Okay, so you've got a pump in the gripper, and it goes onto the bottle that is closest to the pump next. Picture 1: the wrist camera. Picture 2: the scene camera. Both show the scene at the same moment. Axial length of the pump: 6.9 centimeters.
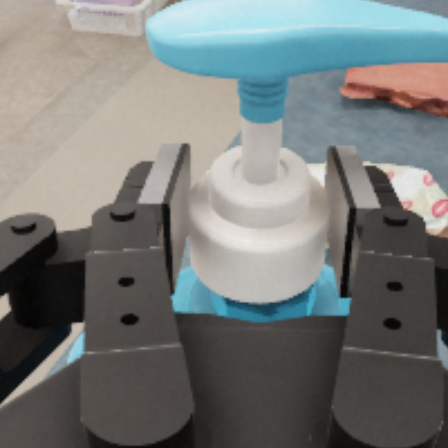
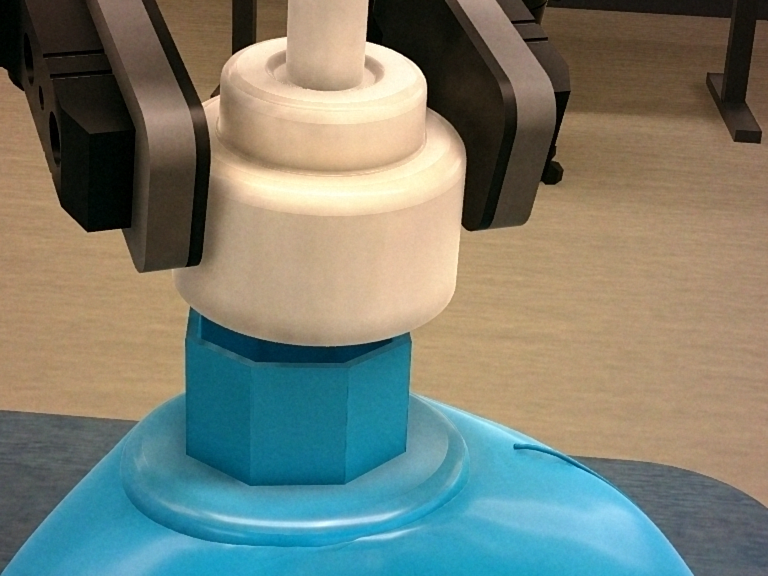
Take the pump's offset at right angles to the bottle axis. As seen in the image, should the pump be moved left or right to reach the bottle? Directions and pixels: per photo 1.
Right
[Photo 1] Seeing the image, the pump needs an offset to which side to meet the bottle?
The right
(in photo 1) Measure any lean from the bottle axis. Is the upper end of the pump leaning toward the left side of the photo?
No
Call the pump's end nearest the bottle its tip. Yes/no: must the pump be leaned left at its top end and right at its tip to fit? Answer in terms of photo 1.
yes
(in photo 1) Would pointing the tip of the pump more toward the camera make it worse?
Yes
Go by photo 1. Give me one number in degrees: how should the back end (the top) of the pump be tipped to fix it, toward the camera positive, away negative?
+8°
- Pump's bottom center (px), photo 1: [257, 252]
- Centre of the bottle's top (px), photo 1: [264, 269]
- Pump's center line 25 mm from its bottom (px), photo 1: [260, 176]
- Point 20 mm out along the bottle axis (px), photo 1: [264, 221]
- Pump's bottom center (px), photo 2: [314, 270]
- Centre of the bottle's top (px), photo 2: [298, 320]
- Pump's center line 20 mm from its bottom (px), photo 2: [322, 124]
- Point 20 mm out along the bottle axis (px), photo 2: [302, 170]
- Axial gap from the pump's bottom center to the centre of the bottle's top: 7 mm
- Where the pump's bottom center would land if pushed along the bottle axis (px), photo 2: [313, 321]
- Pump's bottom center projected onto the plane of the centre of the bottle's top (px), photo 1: [257, 267]
